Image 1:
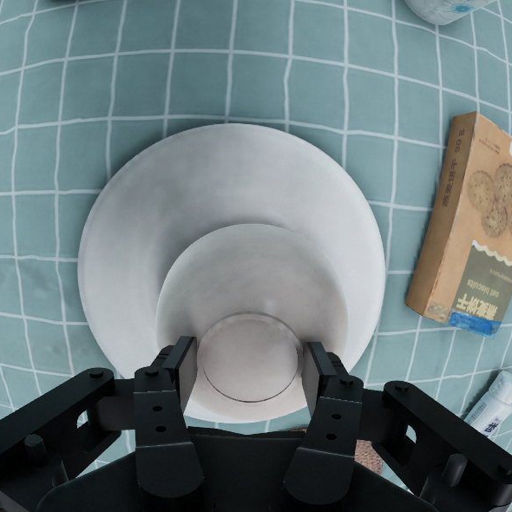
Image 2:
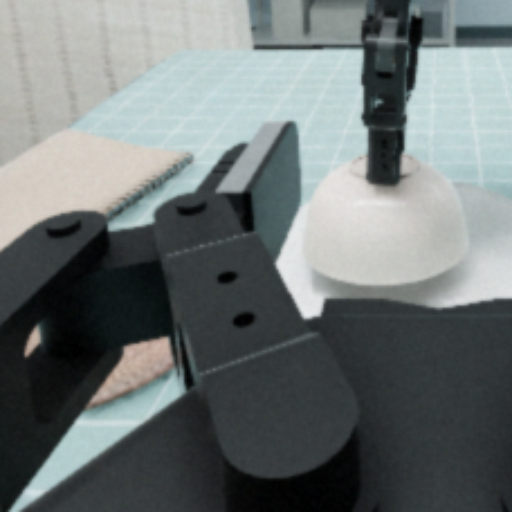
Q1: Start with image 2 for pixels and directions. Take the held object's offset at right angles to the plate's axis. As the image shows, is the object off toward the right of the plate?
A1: No
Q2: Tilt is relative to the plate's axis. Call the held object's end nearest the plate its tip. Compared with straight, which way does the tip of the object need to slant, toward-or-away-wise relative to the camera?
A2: Away from the camera
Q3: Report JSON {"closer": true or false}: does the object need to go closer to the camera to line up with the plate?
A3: {"closer": false}
